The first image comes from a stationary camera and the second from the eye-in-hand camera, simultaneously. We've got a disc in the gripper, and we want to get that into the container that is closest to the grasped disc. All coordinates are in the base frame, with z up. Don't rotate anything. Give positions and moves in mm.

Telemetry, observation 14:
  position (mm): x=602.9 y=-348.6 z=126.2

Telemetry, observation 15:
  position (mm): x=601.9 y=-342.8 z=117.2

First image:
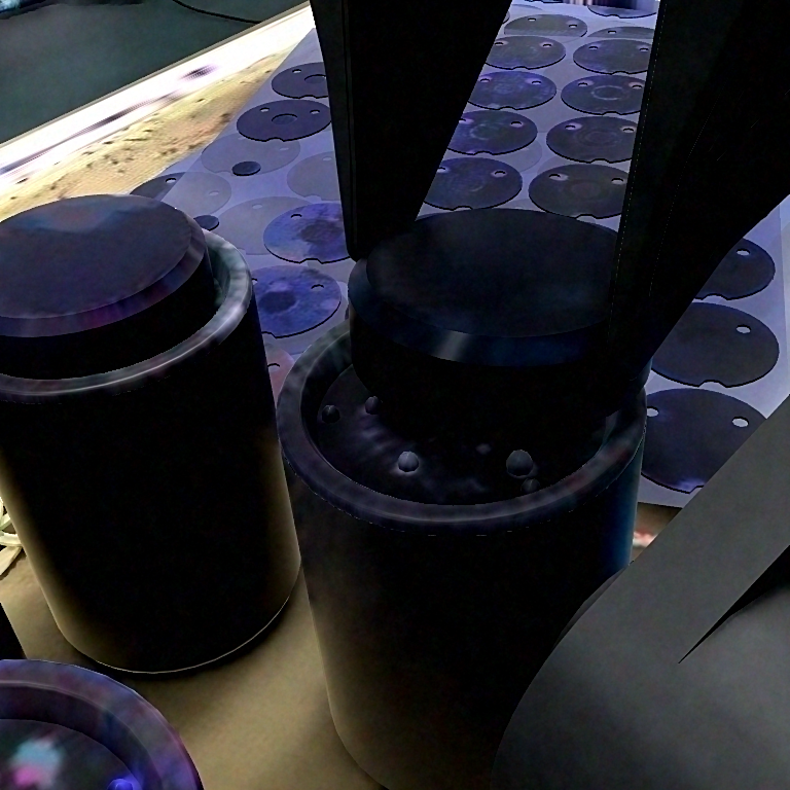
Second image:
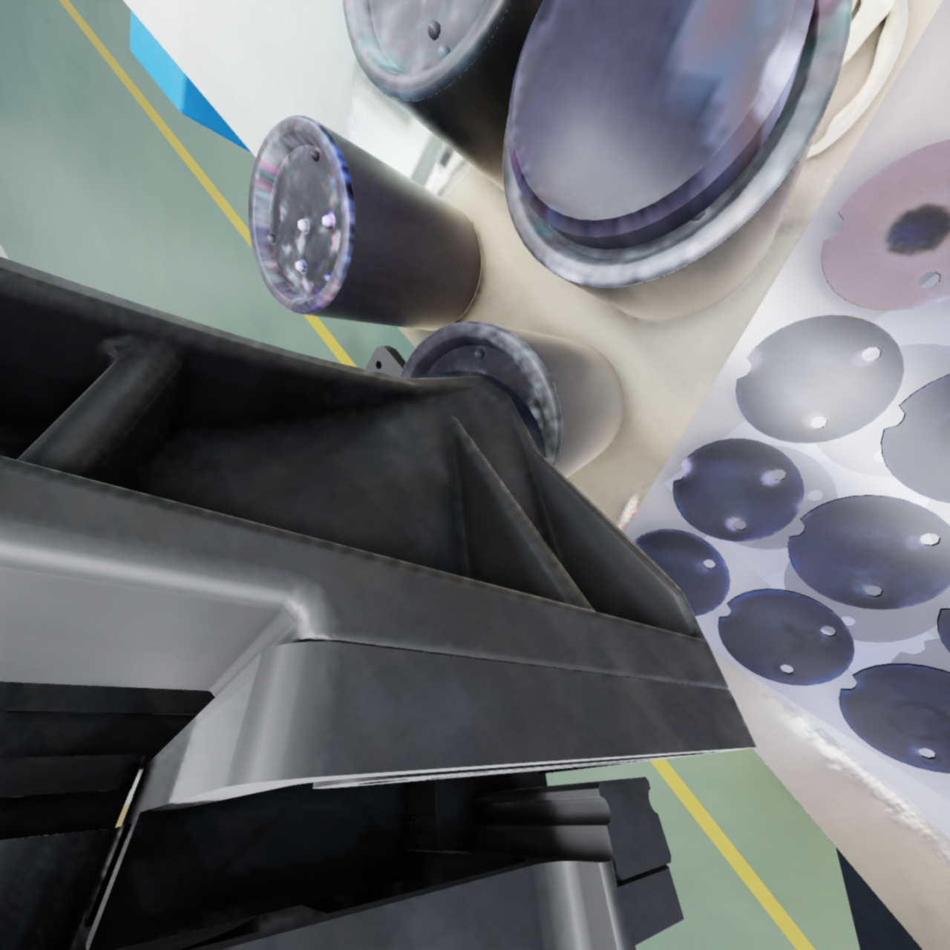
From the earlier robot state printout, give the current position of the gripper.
x=601.9 y=-342.8 z=117.2
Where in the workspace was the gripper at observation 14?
x=602.9 y=-348.6 z=126.2
